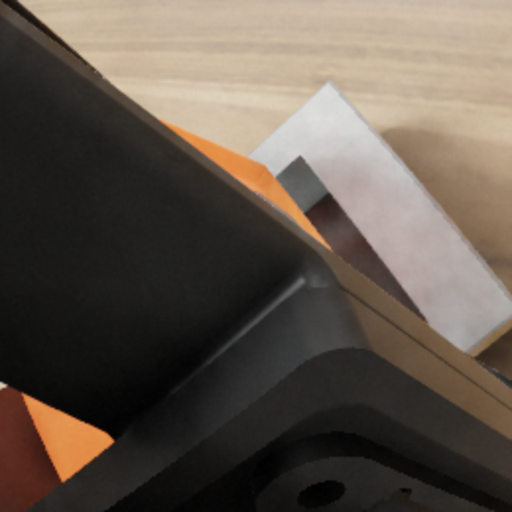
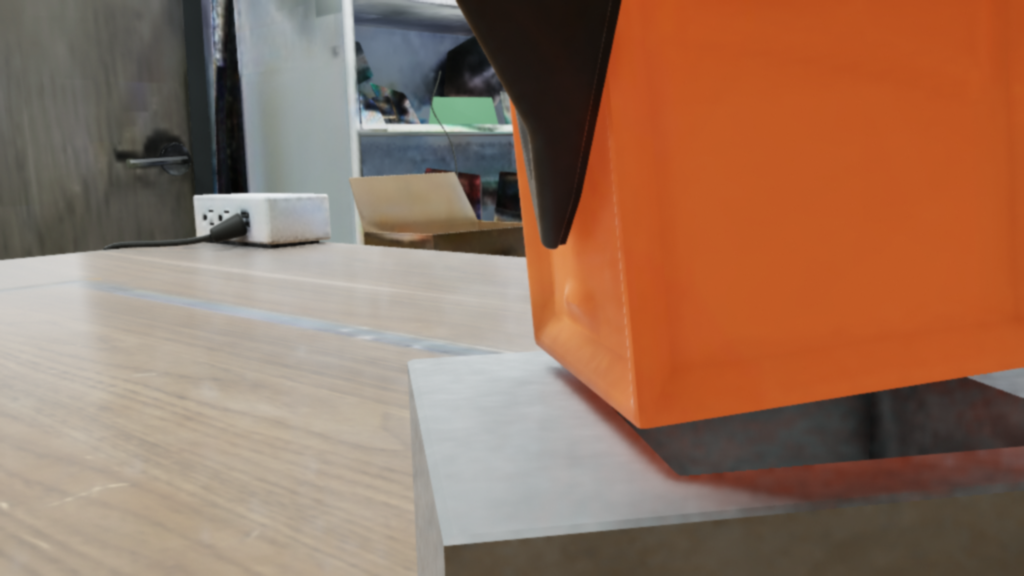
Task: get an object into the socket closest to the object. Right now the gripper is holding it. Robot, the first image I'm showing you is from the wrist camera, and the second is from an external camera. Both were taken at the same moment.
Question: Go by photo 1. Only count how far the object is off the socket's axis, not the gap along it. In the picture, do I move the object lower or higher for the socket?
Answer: Move it higher in the picture.

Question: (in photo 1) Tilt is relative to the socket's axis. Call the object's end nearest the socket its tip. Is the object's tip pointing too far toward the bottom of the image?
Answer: No

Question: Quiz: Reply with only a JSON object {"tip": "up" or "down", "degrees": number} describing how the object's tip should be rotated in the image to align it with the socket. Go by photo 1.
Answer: {"tip": "down", "degrees": 2}

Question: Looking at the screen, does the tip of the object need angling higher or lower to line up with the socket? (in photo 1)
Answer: Lower

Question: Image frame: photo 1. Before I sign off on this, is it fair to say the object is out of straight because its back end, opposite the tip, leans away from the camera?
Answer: Yes

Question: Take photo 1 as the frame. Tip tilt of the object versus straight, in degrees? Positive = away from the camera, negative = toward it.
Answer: -4°

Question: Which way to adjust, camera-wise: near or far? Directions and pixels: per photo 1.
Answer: Near.

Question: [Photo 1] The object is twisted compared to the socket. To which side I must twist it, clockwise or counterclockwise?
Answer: Clockwise

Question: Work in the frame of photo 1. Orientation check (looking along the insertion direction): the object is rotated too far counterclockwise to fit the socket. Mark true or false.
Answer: True
